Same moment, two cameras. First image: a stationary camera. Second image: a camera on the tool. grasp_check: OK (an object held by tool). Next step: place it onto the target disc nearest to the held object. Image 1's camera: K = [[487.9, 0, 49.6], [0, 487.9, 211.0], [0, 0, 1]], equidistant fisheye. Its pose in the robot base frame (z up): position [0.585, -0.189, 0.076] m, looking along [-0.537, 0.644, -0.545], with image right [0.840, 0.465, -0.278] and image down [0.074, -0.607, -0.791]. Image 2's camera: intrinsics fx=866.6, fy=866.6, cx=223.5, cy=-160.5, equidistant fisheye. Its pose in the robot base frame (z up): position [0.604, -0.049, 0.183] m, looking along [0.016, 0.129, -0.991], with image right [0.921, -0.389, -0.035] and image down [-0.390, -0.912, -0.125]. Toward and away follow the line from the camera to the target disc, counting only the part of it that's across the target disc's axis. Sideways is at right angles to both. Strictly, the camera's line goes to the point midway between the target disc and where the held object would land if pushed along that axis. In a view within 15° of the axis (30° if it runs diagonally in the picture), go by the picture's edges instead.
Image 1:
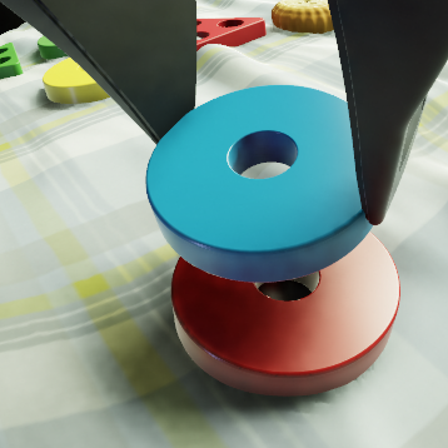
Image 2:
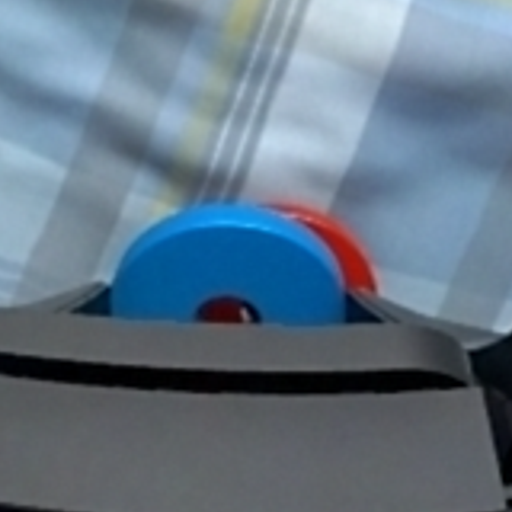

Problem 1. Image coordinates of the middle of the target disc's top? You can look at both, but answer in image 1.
(286, 275)

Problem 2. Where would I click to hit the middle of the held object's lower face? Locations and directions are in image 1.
(267, 185)

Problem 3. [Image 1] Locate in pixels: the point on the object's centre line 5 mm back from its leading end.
(264, 166)

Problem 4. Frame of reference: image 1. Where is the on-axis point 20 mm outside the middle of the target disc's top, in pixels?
(288, 186)

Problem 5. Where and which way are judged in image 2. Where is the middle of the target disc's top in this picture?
(272, 311)

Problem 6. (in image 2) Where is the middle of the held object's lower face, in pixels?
(228, 300)

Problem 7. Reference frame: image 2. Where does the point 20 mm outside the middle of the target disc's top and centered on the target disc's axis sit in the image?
(274, 351)

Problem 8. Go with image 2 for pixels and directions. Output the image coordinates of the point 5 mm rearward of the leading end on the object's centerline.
(227, 314)

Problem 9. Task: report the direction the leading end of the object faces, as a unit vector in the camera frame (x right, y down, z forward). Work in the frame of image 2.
[0.03, -0.06, 1.00]

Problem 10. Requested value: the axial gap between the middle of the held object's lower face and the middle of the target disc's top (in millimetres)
12 mm

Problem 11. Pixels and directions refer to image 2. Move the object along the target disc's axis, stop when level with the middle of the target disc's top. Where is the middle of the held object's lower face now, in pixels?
(229, 278)

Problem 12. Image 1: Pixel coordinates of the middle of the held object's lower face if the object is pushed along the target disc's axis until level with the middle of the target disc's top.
(268, 236)

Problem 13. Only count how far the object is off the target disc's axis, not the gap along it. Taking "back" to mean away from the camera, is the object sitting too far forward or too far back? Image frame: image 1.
too far back

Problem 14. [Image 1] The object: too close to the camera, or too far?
Too far

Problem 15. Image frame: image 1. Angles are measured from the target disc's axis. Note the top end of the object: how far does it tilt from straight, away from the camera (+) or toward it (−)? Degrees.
-9.7°

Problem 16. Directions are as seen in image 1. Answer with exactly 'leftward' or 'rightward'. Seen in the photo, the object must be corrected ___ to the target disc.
rightward

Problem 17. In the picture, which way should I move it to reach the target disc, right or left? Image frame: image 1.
right

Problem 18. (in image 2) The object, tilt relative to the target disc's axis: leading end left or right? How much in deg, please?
Left, 0.6°
